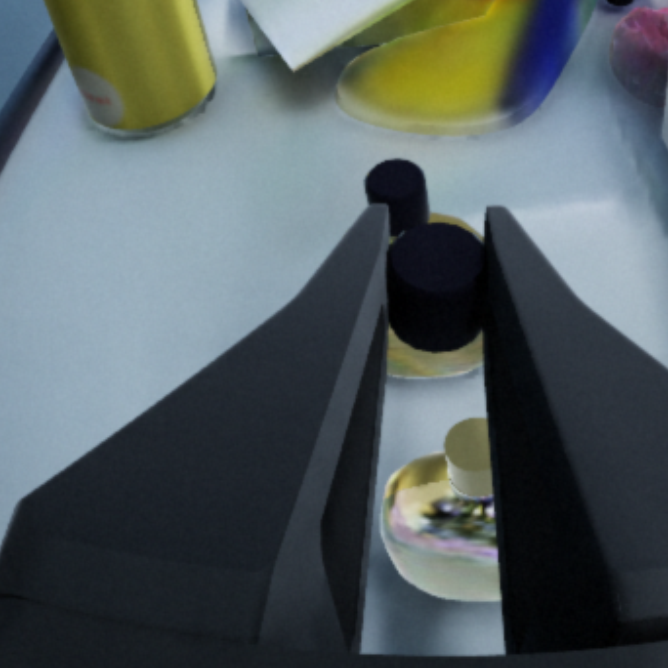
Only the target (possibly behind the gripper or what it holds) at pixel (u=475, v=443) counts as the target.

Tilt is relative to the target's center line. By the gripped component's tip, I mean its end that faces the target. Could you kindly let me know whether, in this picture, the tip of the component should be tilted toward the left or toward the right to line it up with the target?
The tip should be tilted toward the right.
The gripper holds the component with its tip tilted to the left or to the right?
The tip is tilted to the left.
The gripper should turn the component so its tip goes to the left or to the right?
So the tip goes to the right.
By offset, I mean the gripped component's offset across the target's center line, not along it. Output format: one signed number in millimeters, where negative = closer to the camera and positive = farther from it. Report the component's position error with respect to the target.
6.2
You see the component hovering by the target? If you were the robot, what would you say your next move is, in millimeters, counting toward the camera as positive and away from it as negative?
+6.2 mm
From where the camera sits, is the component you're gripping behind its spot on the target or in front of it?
Behind
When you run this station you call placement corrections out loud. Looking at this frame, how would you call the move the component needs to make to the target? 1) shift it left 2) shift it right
2
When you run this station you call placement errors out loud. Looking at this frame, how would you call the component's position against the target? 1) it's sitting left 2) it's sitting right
1
